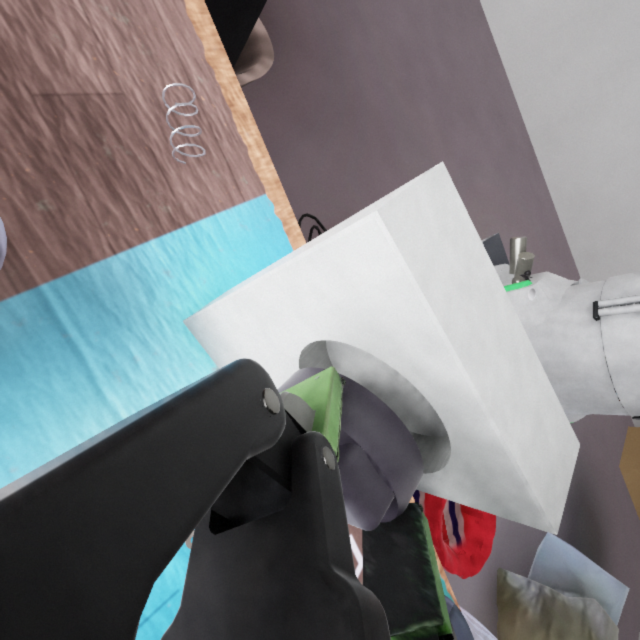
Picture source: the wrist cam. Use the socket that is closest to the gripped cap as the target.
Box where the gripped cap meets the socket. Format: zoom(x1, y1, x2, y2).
zoom(210, 270, 490, 550)
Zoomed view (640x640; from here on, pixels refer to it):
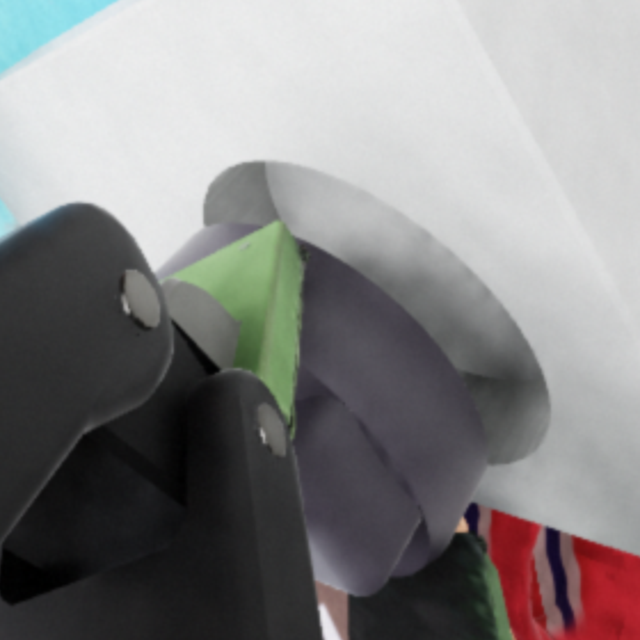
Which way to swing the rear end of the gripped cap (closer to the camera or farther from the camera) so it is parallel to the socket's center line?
Farther
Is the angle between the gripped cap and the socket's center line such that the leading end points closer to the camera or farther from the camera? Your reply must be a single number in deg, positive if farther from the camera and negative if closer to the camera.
+4
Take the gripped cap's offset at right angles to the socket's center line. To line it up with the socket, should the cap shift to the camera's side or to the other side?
the camera's side
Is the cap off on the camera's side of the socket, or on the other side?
the other side
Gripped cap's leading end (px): [318, 363]
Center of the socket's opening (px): [353, 319]
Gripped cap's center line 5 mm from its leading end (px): [301, 385]
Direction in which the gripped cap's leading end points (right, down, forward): [0.60, -0.53, 0.60]
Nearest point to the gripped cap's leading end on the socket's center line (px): [343, 333]
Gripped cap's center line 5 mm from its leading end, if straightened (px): [301, 385]
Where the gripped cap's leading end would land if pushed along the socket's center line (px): [328, 350]
